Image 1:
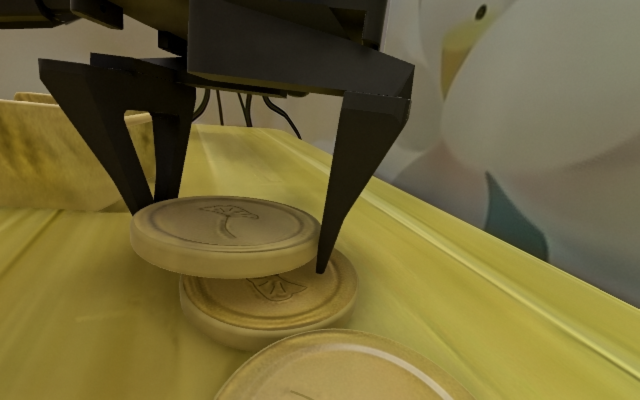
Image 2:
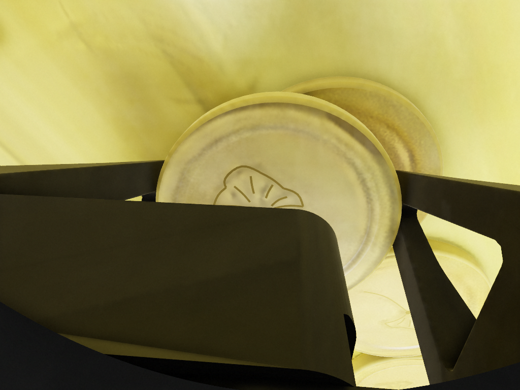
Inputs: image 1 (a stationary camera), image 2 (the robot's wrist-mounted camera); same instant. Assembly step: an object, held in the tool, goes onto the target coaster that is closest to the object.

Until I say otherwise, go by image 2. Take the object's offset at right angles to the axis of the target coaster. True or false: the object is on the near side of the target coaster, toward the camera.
True

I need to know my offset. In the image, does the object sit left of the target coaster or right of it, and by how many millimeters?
Left of it, 19.7 mm

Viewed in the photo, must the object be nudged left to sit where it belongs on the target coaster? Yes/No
No

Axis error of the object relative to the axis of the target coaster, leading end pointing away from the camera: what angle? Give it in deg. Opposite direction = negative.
6

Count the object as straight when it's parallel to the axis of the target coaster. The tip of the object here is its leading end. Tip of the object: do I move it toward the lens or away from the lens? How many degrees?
Toward the lens, 6°

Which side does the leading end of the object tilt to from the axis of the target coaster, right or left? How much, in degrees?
left, 1 degree

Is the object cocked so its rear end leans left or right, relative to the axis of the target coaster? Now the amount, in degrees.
right, 1 degree
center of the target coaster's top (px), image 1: [274, 268]
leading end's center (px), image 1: [233, 236]
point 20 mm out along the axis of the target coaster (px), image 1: [277, 228]
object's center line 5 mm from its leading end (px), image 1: [234, 225]
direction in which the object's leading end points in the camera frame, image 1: [-0.13, 0.96, 0.23]
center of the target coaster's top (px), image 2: [330, 190]
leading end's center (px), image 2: [276, 207]
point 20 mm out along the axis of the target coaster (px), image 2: [336, 224]
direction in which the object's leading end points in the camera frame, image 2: [0.07, -0.47, 0.88]
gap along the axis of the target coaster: 12.8 mm
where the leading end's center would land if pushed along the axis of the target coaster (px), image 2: [277, 187]
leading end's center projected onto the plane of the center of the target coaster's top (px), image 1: [233, 260]

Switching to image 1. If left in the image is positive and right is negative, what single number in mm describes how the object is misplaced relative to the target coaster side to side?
+18.7 mm

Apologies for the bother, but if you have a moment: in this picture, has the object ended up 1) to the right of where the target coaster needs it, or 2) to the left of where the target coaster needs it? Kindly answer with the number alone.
2

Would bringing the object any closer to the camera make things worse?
No

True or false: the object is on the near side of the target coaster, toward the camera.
False
